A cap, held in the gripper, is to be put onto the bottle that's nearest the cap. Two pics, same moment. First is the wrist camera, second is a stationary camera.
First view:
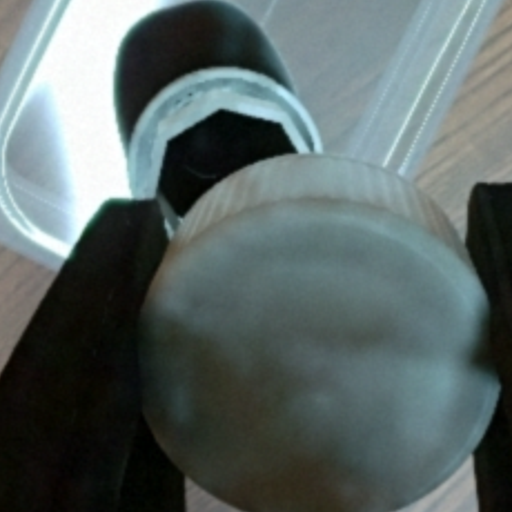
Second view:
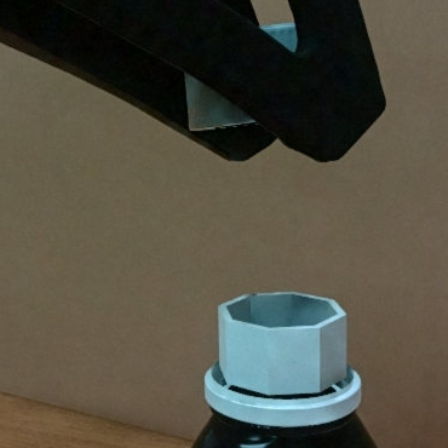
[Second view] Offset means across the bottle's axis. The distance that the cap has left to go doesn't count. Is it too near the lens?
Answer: Yes
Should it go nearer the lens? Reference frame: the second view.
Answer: No
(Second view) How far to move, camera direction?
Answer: 6.0 mm away from the camera.
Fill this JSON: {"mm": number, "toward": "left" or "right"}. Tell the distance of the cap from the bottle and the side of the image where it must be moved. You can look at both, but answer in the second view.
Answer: {"mm": 1.2, "toward": "right"}
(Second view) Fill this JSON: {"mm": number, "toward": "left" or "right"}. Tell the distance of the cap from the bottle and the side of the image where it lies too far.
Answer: {"mm": 1.2, "toward": "left"}
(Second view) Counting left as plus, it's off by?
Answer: 1.2 mm
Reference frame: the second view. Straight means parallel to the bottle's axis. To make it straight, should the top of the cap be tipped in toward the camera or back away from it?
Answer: It should be tipped 8 degrees in toward the camera.
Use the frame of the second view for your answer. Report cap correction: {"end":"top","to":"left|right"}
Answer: {"end":"top","to":"right"}
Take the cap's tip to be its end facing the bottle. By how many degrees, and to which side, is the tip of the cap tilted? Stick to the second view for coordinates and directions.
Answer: 6° to the right
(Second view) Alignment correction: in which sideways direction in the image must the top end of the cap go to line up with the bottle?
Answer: Right
